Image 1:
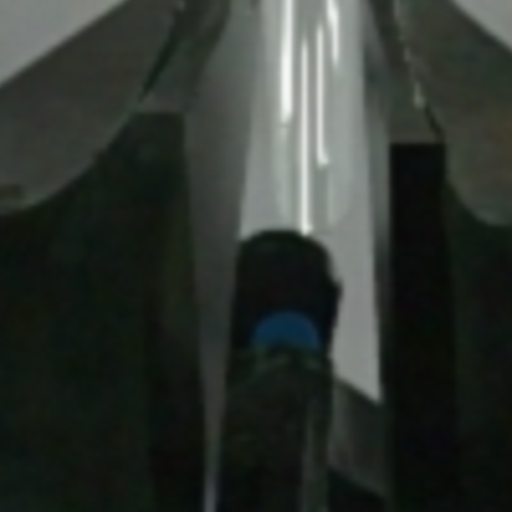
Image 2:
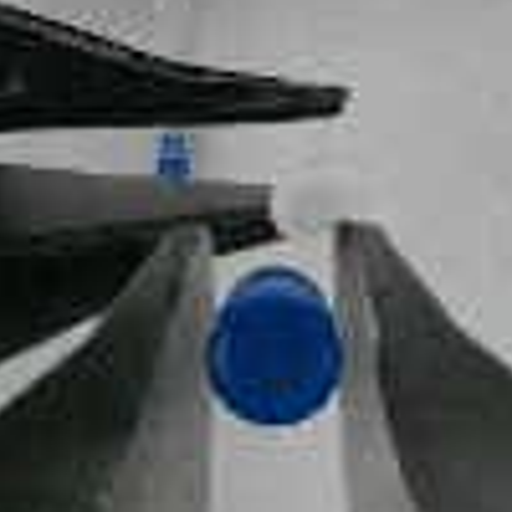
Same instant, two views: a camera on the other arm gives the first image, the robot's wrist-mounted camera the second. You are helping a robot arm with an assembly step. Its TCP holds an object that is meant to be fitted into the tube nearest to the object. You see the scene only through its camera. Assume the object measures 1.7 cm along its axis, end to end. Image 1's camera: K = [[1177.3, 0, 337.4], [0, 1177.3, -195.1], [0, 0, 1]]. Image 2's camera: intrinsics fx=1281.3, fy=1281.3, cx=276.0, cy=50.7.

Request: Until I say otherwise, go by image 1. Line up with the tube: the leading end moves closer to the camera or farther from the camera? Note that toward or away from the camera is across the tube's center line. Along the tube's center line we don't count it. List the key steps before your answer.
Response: Leading end at (285,339), tube at (314,198)
Gap along the axis ≈ 33.6 mm
Pushed straight in, it lands at (278,228)
Its miss has a component of 27.7 px closer to the camera
Scale that way ≈ 6.07 px/mm
Offset = 27.7 / 6.07 = 4.6 mm
=> farther

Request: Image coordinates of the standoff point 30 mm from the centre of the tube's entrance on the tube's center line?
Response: (316,300)

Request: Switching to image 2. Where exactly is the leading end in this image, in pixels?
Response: (275,312)

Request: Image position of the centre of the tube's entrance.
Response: (315,205)

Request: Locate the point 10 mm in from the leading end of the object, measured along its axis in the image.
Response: (274,340)

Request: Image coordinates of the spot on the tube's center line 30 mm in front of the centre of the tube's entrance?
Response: (318,255)

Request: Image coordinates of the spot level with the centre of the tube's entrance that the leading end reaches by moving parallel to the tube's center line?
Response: (280,245)

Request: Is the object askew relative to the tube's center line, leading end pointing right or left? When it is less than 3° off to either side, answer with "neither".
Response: neither

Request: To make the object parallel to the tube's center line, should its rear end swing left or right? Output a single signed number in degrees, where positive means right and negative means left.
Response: 0
